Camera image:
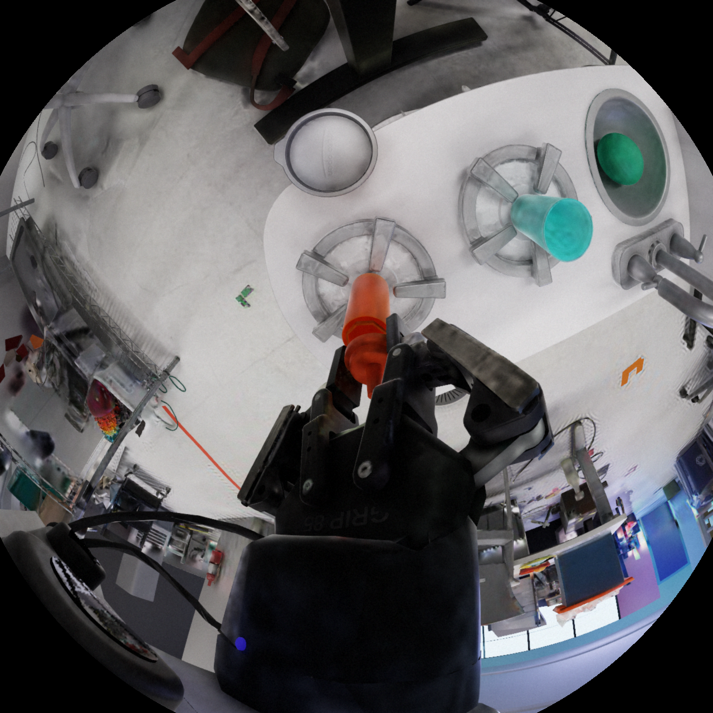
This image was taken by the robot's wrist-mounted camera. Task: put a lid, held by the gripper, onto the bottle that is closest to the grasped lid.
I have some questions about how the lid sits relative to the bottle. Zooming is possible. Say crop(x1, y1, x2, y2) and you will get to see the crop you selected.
crop(310, 260, 460, 410)
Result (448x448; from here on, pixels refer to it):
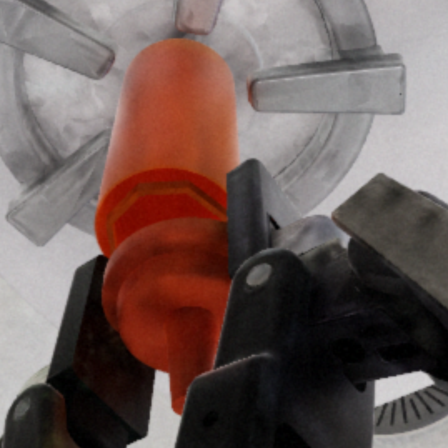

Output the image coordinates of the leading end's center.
[192, 286]

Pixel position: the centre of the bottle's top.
[168, 240]

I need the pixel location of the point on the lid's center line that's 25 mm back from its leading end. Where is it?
[191, 378]

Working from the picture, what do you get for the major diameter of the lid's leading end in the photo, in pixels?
177 px

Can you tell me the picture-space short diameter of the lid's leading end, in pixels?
135 px

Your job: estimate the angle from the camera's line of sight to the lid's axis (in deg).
40.6 deg

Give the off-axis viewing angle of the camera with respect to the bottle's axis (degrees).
33.9 deg

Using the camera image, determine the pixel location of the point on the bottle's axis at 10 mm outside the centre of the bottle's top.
[166, 266]

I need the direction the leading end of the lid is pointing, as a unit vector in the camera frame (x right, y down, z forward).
[0.06, -0.65, 0.76]

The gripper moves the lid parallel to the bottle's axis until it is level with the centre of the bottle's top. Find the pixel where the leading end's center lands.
[193, 214]

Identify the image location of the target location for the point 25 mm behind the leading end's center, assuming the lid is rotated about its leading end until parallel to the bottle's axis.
[190, 372]

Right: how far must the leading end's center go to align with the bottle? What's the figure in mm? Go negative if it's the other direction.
-5.5

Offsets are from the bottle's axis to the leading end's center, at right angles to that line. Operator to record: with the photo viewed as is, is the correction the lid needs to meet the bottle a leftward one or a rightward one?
Leftward

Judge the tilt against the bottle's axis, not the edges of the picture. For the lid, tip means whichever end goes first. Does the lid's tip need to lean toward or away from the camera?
It needs to lean away from the camera.

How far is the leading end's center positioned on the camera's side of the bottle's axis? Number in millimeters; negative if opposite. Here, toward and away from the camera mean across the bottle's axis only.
7.5

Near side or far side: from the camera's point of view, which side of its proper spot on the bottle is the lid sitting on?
Near side
